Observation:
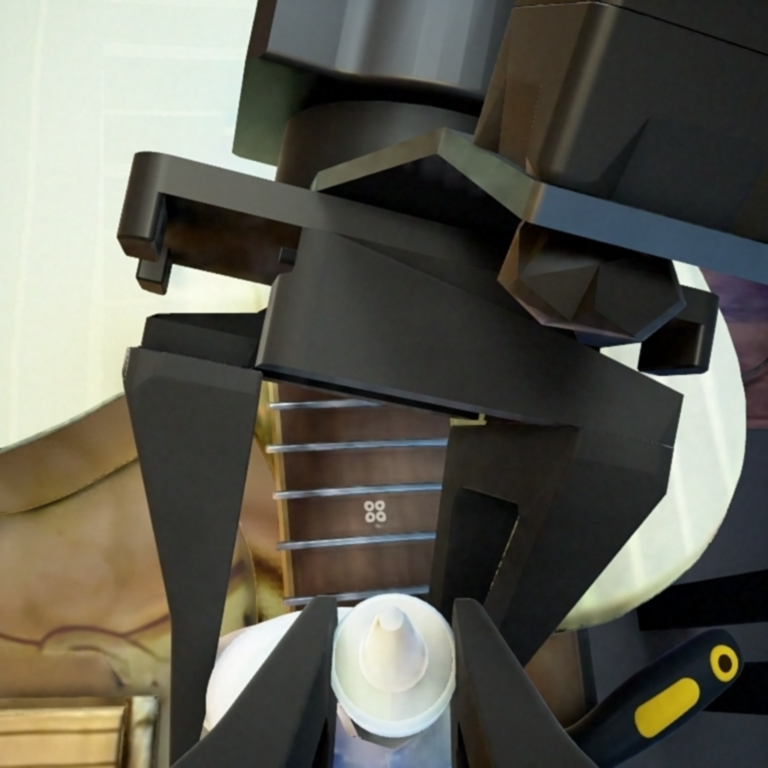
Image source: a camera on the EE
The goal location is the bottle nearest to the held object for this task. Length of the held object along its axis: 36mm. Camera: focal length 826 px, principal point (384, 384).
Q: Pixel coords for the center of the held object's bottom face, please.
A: (394, 671)
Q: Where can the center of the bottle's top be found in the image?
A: (389, 699)
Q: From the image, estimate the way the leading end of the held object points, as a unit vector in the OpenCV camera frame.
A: [0.02, 0.45, 0.89]
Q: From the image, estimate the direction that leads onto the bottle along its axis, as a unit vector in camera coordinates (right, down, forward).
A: [-0.26, 0.32, 0.91]
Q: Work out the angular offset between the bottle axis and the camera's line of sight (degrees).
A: 15.5°
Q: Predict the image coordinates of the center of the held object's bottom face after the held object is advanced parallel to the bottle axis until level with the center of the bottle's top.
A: (386, 671)
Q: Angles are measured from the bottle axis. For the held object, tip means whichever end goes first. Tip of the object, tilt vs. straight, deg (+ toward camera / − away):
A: -16.6°
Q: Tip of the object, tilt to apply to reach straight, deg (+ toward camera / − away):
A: 16.6°
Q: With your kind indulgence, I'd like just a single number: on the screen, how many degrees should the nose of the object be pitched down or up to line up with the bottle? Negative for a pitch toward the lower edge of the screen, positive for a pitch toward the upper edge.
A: +6.9°
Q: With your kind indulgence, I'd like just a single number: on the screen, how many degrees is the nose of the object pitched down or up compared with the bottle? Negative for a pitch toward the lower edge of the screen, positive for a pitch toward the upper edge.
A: -6.9°
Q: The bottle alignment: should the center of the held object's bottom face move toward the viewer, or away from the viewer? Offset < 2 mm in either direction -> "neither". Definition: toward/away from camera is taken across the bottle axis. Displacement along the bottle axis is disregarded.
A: neither
